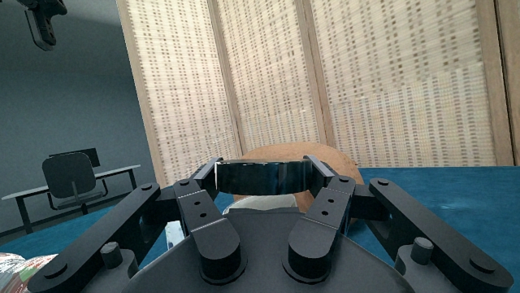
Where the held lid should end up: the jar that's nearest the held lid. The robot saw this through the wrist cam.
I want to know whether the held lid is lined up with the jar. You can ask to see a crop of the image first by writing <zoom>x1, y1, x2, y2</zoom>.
<zoom>170, 73, 390, 293</zoom>
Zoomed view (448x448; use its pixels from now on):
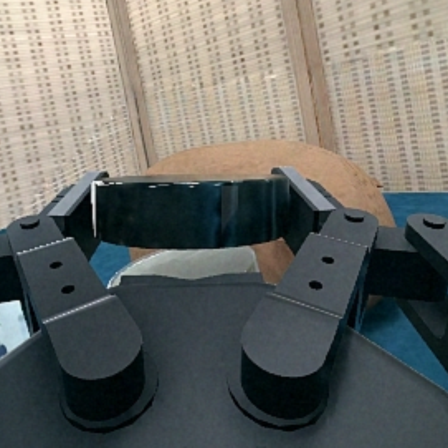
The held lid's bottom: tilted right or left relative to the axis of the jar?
Left
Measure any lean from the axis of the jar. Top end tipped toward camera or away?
away
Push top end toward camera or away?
toward
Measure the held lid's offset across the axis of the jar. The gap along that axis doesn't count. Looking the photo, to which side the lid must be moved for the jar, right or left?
Left
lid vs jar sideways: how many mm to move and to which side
6.3 mm, left
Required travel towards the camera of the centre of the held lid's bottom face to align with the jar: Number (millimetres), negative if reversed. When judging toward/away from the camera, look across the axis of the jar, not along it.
-18.7
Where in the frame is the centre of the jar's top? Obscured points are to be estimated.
(181, 266)
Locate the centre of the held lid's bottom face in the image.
(191, 228)
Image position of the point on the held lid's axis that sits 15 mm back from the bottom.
(190, 183)
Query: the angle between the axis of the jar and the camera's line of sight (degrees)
70.0 degrees
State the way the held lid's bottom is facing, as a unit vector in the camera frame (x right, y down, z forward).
[0.02, 1.00, -0.03]
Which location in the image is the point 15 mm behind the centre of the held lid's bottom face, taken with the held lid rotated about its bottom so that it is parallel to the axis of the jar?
(181, 185)
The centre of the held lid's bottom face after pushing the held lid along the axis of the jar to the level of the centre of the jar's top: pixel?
(202, 281)
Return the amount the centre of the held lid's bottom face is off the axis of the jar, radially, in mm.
19.7 mm
